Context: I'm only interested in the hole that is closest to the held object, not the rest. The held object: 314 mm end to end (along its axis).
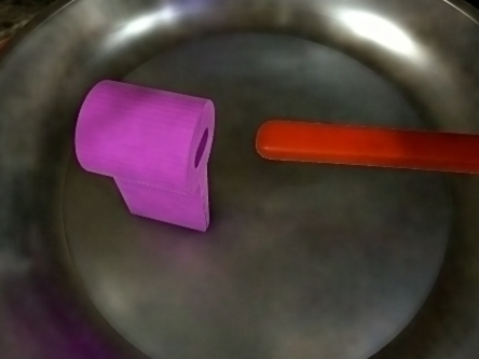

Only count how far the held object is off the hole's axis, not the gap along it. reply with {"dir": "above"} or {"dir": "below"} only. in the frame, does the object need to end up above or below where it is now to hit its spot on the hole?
{"dir": "below"}

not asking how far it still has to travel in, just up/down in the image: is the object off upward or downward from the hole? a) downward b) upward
b

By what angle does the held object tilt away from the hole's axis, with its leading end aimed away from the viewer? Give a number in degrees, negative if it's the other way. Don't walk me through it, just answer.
6

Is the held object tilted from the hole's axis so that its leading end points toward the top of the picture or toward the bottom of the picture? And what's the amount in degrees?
down, 7°

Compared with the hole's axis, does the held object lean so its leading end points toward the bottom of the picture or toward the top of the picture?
down
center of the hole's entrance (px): [201, 147]
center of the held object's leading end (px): [257, 138]
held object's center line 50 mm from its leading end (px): [394, 147]
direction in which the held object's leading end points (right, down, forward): [-0.96, -0.07, 0.27]
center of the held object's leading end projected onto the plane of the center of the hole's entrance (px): [205, 127]
